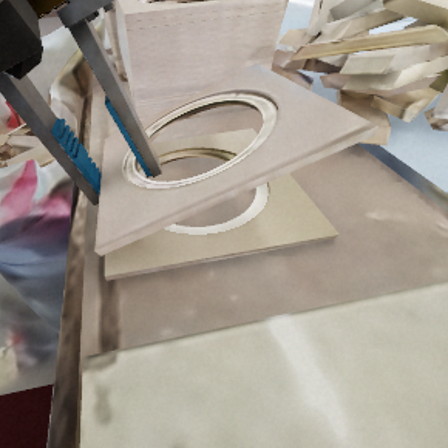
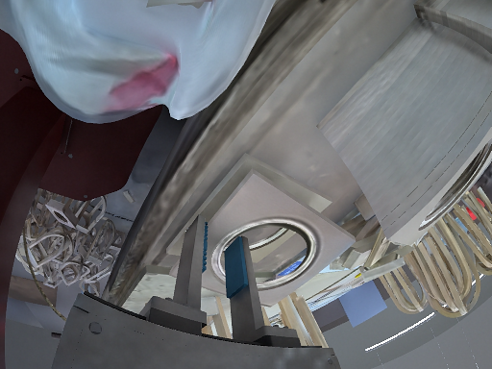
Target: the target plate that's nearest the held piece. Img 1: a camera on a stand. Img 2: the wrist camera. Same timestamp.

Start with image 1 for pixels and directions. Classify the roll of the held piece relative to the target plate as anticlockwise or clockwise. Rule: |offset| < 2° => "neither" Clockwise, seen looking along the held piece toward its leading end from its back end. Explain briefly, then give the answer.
Across its leading end, its midline runs from (104, 185) to (298, 92)
Matched to the target plate, that would run from (104, 185) to (298, 92)
So it's rolled about 0°
So: neither
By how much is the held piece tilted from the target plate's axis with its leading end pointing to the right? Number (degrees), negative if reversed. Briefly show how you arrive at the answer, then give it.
Leading end at (196, 141)
10 mm back along its center line: (190, 126)
If it were straight, that would be at (196, 125)
The difference has a component of 6.0 px to the left
At about 1.77 px/mm, that's 6.0 / 1.77 = 3.4 mm
Its back end leans asin(3.4 / 10) = 20° that way, so its leading end points to the right
So: 20
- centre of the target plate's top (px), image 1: (197, 183)
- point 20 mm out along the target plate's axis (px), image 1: (197, 157)
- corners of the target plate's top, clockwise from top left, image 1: (103, 149), (252, 127), (340, 234), (103, 277)
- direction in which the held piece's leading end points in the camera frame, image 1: [0.40, 0.69, 0.60]
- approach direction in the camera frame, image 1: [0.07, 0.72, 0.69]
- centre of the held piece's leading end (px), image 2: (264, 258)
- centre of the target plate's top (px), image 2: (254, 228)
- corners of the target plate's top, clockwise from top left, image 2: (247, 157), (333, 201), (257, 263), (165, 253)
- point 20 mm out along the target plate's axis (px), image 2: (261, 246)
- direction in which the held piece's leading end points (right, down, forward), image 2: [-0.10, -0.50, 0.86]
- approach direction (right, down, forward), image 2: [-0.30, -0.69, 0.66]
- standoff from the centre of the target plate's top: 31.5 mm
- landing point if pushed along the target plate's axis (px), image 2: (253, 229)
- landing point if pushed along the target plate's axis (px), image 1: (196, 184)
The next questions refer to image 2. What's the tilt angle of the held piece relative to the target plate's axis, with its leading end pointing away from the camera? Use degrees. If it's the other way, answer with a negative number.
19
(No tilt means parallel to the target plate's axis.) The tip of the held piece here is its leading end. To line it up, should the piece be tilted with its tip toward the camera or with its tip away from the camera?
Tilt it 19° with its tip toward the camera.
